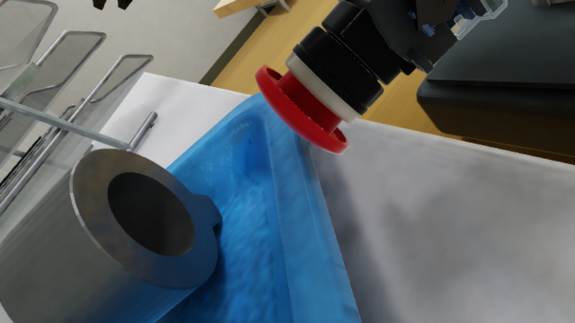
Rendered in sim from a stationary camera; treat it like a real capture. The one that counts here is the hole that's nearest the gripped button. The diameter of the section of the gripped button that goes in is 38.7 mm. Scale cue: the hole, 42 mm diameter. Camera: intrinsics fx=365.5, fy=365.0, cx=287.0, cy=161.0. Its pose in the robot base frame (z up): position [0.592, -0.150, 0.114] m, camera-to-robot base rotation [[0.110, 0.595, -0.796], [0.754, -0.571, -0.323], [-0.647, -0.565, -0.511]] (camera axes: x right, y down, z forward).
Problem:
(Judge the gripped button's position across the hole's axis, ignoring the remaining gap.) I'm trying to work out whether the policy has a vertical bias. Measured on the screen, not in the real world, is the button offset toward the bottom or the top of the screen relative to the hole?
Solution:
Bottom

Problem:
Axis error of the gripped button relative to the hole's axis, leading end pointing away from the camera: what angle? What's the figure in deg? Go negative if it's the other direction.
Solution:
+2

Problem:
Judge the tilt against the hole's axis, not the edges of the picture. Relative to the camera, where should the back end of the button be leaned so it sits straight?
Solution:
Away from the camera

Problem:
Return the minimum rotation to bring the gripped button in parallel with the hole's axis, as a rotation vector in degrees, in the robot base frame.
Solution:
[-6, -1, -1]

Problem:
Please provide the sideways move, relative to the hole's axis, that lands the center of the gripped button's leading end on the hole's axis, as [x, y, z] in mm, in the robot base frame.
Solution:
[-14.7, -1.6, 2.9]

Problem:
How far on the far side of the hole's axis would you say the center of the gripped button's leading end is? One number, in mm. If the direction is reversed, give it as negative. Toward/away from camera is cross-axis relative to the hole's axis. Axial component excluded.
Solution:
-12.1

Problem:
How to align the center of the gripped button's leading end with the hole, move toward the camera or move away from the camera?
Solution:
Away

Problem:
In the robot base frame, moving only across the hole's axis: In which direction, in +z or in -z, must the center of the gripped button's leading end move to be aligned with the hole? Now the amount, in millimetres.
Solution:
+z, 2.9 mm

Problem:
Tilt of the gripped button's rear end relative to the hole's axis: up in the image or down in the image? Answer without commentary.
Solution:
Up

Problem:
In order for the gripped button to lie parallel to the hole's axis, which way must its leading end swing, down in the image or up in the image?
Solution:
Up

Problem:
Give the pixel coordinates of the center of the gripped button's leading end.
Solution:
[290, 122]

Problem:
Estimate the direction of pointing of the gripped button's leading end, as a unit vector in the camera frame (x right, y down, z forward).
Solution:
[-0.66, 0.70, 0.27]

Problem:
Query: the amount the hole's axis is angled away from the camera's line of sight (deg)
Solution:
57°

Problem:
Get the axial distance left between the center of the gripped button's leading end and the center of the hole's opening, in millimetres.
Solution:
68.3 mm

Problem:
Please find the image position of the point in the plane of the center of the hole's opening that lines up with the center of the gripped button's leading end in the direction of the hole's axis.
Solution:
[157, 241]
